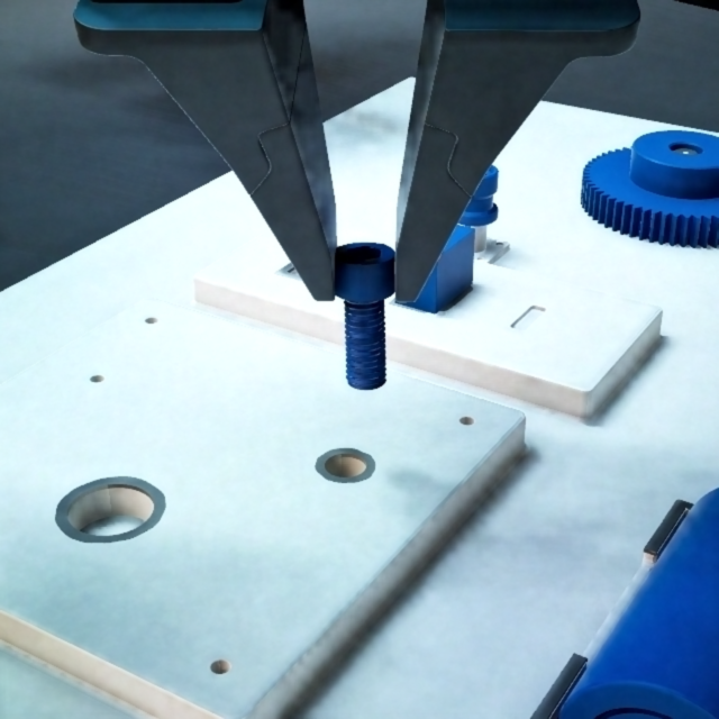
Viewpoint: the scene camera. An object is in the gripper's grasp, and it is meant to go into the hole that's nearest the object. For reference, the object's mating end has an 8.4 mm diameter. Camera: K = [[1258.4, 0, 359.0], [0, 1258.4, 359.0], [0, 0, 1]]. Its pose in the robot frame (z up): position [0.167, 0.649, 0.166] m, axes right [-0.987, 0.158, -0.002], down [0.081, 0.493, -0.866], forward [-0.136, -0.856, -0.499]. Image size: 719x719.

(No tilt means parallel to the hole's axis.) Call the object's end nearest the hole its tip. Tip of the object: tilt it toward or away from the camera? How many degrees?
Away, 5°

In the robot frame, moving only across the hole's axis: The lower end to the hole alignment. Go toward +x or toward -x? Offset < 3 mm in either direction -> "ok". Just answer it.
+x

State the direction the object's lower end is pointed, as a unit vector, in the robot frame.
[0.00, 0.08, -1.00]

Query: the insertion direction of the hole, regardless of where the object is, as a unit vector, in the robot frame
[0.00, 0.00, -1.00]

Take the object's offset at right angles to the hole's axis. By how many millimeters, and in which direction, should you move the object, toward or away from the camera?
3 mm toward the camera

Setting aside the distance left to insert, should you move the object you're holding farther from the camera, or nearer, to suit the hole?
Nearer

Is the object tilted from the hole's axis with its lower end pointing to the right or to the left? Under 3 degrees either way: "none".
none
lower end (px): (366, 381)
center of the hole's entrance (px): (345, 465)
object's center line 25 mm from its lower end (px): (364, 267)
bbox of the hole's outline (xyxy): [324, 453, 366, 477]
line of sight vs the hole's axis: 55 degrees
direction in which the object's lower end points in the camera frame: [0.02, 0.90, 0.43]

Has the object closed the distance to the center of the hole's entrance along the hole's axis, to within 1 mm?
no
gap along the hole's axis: 19 mm
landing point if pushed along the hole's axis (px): (366, 457)
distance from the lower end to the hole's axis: 5 mm
